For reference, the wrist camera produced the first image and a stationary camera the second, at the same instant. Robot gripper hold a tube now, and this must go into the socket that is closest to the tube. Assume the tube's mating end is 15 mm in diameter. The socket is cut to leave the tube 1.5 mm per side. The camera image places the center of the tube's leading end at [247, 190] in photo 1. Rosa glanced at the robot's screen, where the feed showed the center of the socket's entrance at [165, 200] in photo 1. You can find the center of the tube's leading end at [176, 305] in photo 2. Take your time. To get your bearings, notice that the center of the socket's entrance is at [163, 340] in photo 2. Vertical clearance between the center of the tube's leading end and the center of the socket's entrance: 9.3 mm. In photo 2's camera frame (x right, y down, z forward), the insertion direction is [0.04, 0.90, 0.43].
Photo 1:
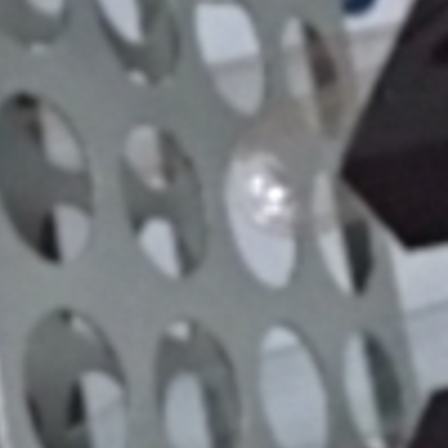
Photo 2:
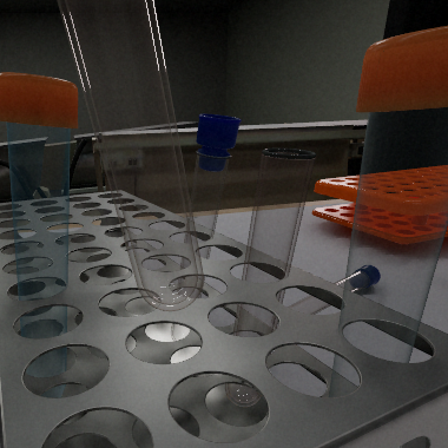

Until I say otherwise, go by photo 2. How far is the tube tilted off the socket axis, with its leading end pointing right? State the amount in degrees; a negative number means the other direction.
+11
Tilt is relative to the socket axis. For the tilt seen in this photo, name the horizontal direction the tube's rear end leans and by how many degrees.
Left, 11°
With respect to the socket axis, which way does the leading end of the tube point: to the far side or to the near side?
far side
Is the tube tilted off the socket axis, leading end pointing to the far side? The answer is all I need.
yes
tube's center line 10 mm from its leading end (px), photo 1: [313, 165]
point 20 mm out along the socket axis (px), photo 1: [314, 158]
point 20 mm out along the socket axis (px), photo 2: [161, 264]
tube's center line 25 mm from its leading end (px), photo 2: [152, 202]
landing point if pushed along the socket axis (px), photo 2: [176, 339]
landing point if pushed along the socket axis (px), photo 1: [180, 209]
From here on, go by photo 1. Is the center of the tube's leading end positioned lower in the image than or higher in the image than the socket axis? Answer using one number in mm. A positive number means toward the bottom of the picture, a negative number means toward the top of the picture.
+1.5
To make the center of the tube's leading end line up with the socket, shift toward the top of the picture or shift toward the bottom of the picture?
up
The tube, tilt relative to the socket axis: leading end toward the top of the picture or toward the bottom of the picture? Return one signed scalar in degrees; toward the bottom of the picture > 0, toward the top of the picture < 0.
+5
